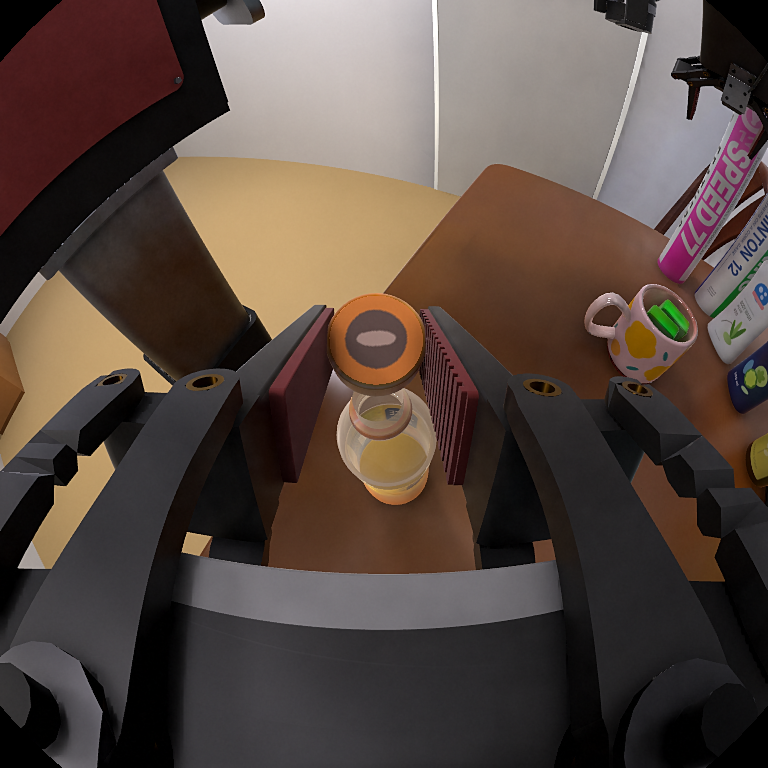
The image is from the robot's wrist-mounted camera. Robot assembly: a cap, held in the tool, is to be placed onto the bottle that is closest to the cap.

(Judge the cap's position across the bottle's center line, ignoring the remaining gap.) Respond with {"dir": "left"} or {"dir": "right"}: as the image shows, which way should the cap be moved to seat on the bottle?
{"dir": "left"}
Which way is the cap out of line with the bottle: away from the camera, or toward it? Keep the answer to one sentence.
It is out of line toward the camera.
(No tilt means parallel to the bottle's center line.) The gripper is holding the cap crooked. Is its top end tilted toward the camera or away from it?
toward
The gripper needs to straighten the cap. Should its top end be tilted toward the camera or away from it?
away
